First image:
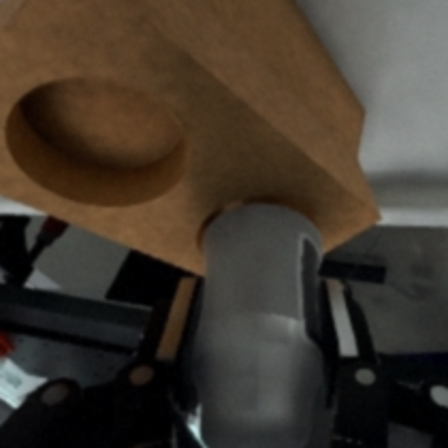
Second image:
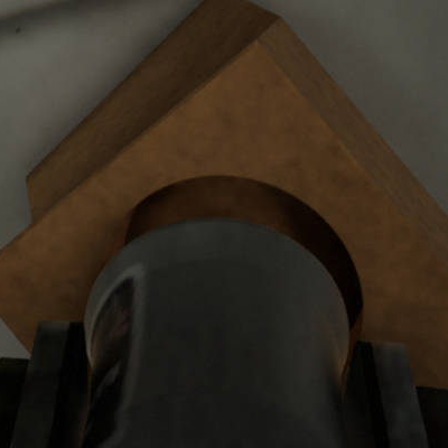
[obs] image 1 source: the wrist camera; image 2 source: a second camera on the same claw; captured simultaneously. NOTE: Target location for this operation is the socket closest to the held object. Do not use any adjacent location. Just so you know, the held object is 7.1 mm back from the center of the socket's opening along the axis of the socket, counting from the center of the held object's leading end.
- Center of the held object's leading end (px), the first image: (263, 248)
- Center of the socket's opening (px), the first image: (258, 236)
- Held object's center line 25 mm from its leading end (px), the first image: (260, 302)
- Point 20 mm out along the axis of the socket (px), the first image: (266, 281)
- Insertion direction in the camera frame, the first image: [-0.20, -0.79, 0.58]
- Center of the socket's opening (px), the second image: (224, 303)
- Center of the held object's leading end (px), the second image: (213, 330)
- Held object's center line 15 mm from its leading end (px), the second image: (213, 383)
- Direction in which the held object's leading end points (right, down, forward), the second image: [0.14, -0.41, 0.90]
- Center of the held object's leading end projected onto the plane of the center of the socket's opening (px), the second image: (221, 314)
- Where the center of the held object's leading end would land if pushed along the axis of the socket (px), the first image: (260, 233)
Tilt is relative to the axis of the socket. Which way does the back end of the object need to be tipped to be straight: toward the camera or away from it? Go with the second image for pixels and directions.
The back end needs to be tipped toward the camera.
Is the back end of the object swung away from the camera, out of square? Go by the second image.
Yes
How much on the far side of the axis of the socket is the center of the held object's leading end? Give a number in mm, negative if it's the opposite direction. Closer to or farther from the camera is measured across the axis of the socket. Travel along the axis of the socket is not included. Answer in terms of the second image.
2
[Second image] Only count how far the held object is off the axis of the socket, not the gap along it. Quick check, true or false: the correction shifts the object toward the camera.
True
